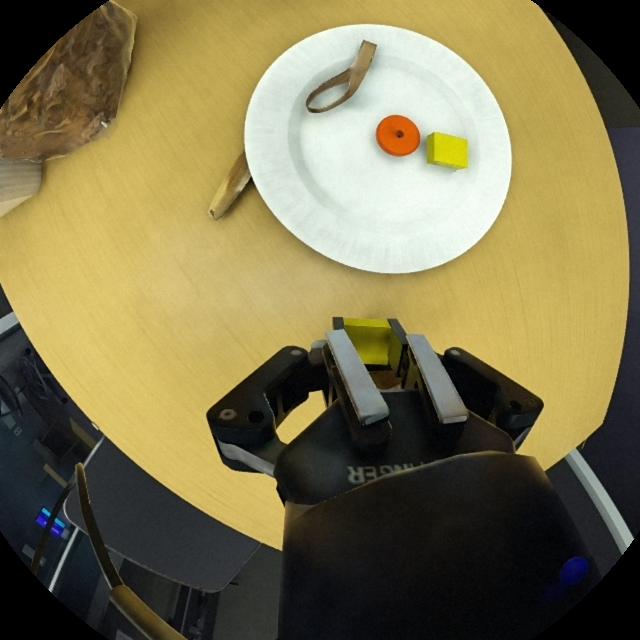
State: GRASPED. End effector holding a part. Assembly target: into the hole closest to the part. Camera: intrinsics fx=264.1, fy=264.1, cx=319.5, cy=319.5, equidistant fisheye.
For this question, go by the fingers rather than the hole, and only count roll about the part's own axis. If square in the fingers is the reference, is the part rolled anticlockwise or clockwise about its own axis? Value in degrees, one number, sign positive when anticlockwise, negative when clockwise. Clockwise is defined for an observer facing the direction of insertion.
-6
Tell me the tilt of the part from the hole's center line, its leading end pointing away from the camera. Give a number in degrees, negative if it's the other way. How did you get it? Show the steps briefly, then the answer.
Leading end at (362, 359)
20 mm back along its center line: (365, 332)
If it were straight, that would be at (365, 332)
The difference has a component of 0.2 px further from the camera
At about 0.69 px/mm, that's 0.2 / 0.69 = 0.3 mm
Its rear end leans asin(0.3 / 20) = 1° that way, so its leading end points nearer to the camera
Final answer: -1
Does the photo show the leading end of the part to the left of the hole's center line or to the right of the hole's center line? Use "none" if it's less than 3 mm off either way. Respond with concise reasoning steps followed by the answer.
Leading end at (362, 359), hole at (376, 364)
Gap along the axis ≈ 2.4 mm
Pushed straight in, it lands at (362, 362)
Its miss has a component of 14.0 px to the left
Scale that way ≈ 1.48 px/mm
Offset = 14.0 / 1.48 = 9.5 mm
Final answer: Left
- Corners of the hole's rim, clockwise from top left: (350, 359), (397, 359), (402, 370), (353, 371)
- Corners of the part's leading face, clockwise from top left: (339, 353), (385, 355), (387, 365), (338, 362)
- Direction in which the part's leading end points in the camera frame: [-0.02, 0.92, 0.39]
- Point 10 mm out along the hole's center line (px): (378, 352)
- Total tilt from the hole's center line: 1 deg
